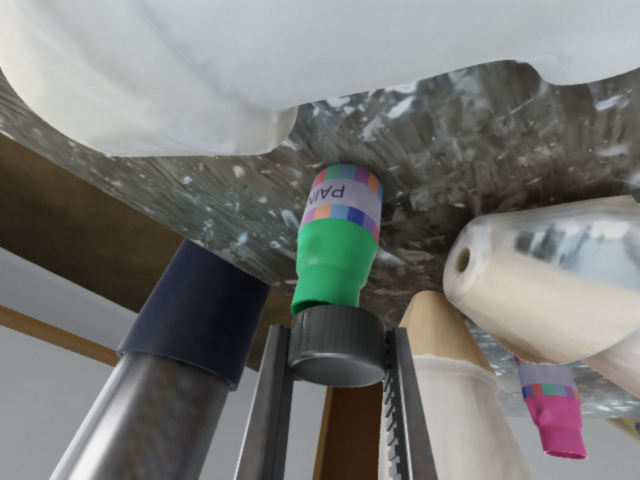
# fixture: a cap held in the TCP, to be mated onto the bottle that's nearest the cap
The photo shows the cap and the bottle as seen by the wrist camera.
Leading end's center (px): (338, 326)
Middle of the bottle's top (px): (322, 316)
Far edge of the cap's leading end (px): (334, 344)
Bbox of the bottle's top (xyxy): [290, 299, 356, 330]
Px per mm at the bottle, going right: 2.4
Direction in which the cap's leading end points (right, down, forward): [0.07, -0.76, 0.64]
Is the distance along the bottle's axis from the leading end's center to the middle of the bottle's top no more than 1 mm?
No
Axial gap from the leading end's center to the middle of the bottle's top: 7 mm
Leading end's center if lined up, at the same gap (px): (320, 330)
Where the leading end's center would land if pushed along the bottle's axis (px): (340, 311)
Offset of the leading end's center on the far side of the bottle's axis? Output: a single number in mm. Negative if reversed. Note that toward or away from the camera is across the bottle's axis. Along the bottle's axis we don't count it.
-8
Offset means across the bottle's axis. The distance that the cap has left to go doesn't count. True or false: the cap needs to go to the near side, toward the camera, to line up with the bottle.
False
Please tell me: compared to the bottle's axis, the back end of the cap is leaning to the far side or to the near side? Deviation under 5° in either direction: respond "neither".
neither
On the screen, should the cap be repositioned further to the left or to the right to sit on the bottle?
It should be repositioned further to the left.
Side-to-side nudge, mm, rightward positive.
-7 mm
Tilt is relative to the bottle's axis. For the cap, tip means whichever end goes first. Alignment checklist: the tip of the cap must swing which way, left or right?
right
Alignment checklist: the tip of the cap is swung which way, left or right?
left
